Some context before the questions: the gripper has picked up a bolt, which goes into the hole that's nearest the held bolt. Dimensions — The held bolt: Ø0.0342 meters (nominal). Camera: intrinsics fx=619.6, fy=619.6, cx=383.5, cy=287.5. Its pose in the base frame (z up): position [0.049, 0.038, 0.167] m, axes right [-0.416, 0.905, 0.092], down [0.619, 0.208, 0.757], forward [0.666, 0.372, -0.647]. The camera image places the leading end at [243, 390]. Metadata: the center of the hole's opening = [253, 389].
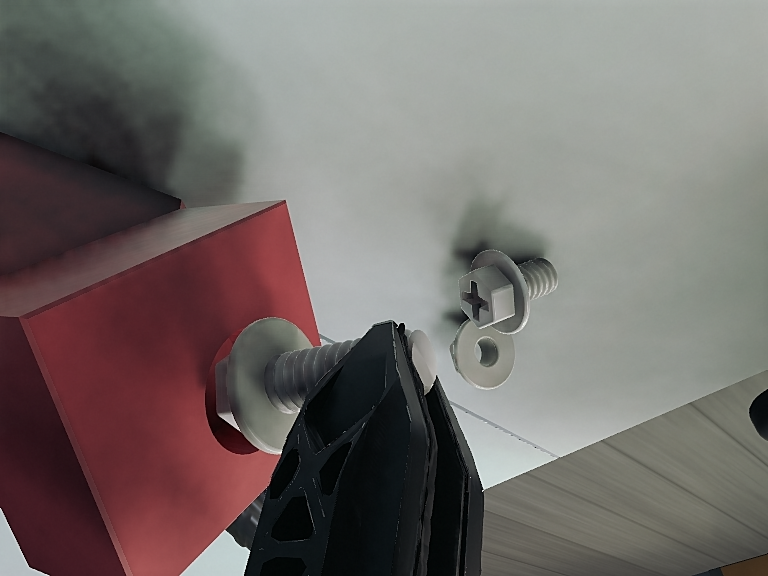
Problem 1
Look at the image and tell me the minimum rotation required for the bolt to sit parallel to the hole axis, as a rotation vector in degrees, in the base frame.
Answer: [4, 9, -6]

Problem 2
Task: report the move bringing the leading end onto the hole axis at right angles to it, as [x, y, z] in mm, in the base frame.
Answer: [4.6, 8.0, -3.8]

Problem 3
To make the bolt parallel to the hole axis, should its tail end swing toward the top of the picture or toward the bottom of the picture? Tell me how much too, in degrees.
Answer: down, 11.7°

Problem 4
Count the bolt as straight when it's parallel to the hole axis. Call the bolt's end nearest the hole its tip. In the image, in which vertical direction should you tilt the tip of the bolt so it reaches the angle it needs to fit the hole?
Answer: Up

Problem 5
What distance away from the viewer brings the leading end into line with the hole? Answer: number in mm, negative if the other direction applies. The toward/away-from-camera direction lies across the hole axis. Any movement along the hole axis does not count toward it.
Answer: 10.0

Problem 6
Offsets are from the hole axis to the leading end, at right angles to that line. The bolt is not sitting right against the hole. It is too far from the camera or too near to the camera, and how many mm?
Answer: Too near to the camera, by 10.0 mm.

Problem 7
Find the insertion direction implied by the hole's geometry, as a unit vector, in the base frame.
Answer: [0.69, -0.59, -0.41]

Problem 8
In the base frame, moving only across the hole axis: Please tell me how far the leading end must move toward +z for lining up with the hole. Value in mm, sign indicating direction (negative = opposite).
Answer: -3.8
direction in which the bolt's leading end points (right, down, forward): [-0.85, 0.20, 0.49]
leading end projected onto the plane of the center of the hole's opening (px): [227, 388]
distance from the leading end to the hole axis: 10.0 mm
